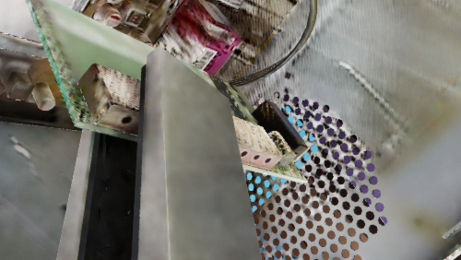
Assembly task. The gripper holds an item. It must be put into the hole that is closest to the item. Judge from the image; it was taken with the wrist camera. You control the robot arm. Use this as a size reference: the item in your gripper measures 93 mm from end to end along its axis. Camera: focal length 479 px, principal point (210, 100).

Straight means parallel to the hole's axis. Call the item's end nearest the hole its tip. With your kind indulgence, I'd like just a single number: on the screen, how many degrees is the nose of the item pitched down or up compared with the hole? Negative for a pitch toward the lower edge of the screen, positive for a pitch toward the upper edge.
-5.9°

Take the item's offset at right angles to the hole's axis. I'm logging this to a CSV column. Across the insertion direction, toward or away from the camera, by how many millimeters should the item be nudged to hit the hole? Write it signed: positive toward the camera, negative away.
-10.6

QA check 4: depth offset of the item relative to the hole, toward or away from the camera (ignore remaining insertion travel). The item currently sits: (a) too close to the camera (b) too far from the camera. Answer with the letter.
a

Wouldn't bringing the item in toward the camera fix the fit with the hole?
No

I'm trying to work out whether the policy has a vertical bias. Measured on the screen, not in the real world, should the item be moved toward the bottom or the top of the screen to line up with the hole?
Top

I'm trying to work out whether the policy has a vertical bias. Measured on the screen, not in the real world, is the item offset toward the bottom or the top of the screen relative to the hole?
Bottom

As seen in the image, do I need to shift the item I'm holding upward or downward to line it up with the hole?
upward
